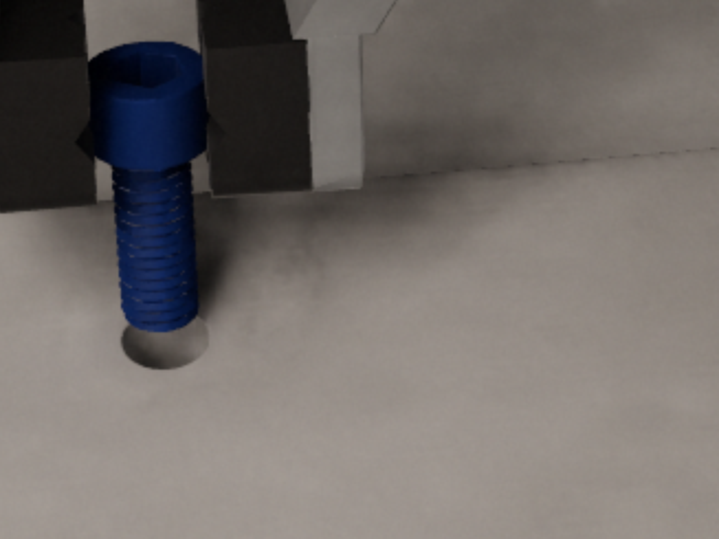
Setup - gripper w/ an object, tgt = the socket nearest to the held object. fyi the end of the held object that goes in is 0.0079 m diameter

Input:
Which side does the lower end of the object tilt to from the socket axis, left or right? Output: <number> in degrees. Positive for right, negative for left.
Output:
-1
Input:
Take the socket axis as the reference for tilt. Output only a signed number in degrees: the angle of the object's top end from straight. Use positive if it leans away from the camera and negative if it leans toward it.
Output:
9
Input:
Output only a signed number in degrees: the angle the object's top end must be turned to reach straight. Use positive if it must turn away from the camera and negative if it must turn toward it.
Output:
-9
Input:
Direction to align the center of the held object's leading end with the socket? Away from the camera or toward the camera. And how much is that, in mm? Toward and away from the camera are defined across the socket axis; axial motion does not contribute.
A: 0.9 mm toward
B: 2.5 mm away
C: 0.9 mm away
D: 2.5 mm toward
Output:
D
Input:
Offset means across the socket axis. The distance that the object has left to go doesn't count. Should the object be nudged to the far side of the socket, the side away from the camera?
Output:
No
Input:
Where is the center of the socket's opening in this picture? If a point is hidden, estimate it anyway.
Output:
[165, 337]
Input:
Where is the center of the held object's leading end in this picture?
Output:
[160, 310]
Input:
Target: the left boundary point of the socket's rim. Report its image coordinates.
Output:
[122, 341]
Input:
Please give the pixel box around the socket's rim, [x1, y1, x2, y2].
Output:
[122, 308, 208, 368]
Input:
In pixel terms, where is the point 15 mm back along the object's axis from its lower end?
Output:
[152, 183]
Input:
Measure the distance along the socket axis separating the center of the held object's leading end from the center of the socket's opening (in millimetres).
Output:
1.5
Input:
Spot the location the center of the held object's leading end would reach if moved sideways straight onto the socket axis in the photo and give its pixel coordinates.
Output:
[164, 326]
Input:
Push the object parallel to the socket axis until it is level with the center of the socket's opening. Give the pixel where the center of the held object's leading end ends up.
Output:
[161, 321]
